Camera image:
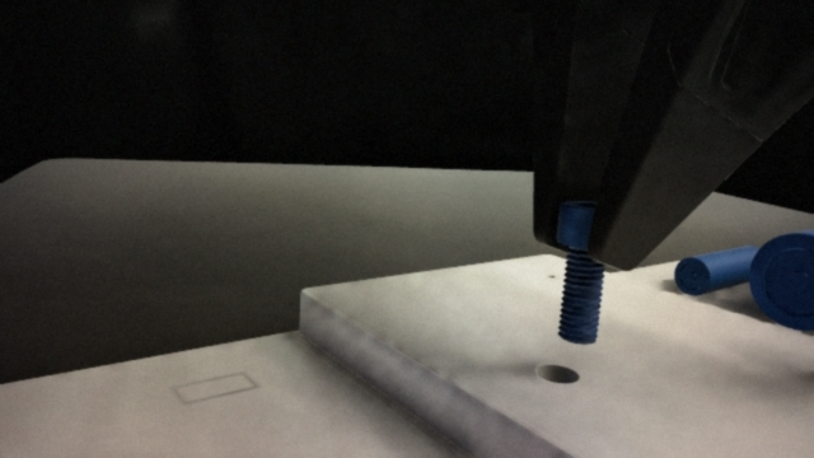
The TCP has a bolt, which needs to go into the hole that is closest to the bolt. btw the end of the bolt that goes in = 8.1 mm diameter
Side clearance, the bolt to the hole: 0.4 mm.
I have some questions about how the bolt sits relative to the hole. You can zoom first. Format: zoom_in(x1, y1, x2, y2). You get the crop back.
zoom_in(450, 170, 710, 430)
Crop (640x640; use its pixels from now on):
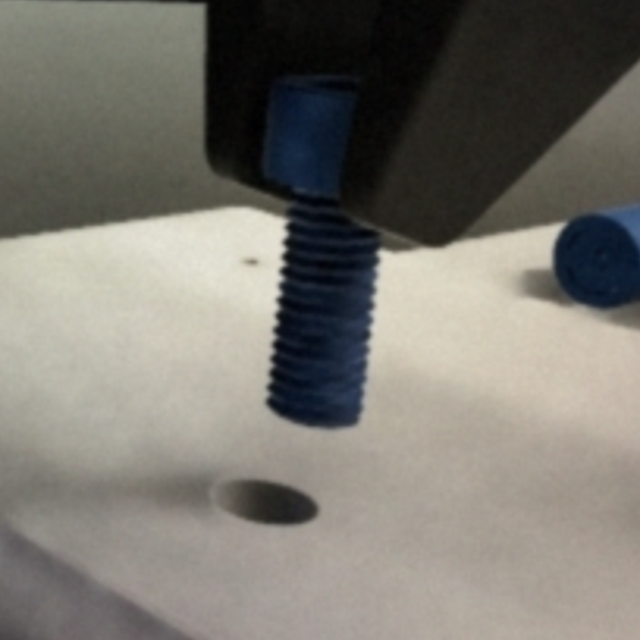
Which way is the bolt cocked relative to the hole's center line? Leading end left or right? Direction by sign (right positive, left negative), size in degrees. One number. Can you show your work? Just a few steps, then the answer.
Leading end at (313, 412)
20 mm back along its center line: (338, 186)
If it were straight, that would be at (342, 188)
The difference has a component of 4.2 px left
At about 12.4 px/mm, that's 4.2 / 12.4 = 0.3 mm
Its upper end leans asin(0.3 / 20) = 1° that way, so its leading end points right
=> 1
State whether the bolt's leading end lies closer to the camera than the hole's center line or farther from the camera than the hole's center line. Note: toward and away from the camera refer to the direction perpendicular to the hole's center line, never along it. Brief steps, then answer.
Leading end at (313, 412), hole at (263, 500)
Gap along the axis ≈ 7.8 mm
Pushed straight in, it lands at (302, 497)
Its miss has a component of 10.0 px farther from the camera
Scale that way ≈ 4.56 px/mm
Offset = 10.0 / 4.56 = 2.2 mm
=> farther
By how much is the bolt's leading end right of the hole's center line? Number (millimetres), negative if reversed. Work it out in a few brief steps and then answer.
Leading end at (313, 412), hole at (263, 500)
Gap along the axis ≈ 7.8 mm
Pushed straight in, it lands at (302, 497)
Its miss has a component of 37.6 px right
Scale that way ≈ 11.93 px/mm
Offset = 37.6 / 11.93 = 3.2 mm
=> 3.2
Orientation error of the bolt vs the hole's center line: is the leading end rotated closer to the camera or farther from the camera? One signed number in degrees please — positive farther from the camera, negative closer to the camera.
-1
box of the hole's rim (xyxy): [211, 479, 316, 523]
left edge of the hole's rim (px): (210, 491)
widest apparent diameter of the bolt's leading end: 98 px
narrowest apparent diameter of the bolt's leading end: 31 px
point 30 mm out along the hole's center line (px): (306, 163)
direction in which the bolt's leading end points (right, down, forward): [-0.05, 0.98, 0.19]
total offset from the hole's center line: 3.8 mm
